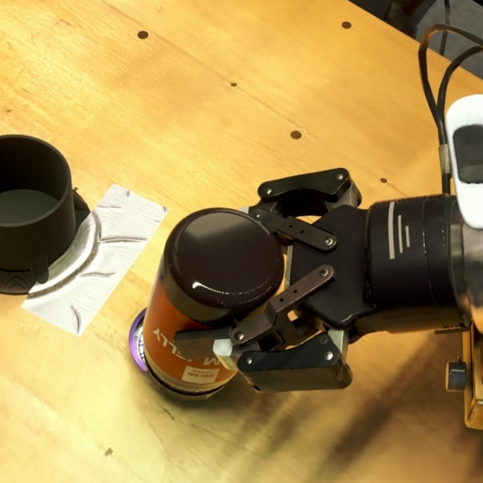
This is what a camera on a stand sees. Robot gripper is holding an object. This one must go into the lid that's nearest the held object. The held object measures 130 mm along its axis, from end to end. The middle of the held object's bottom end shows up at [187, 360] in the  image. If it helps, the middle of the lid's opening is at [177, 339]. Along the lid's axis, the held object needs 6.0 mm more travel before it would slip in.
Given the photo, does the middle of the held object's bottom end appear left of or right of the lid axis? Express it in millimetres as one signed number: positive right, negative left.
8
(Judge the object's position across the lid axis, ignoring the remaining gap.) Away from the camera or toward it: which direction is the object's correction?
Away from the camera.
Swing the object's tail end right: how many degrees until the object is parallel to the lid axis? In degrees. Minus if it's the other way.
-8.1
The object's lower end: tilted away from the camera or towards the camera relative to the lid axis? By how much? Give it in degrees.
1.7 deg towards
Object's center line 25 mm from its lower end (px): [194, 342]
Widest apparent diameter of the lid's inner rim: 87 px
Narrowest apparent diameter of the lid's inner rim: 76 px
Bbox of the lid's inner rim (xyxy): [134, 302, 220, 378]
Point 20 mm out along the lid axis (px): [178, 324]
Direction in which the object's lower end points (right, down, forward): [-0.22, 0.57, 0.80]
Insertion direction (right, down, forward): [-0.08, 0.56, 0.83]
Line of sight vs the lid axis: 29.1 deg
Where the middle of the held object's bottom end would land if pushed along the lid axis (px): [187, 365]
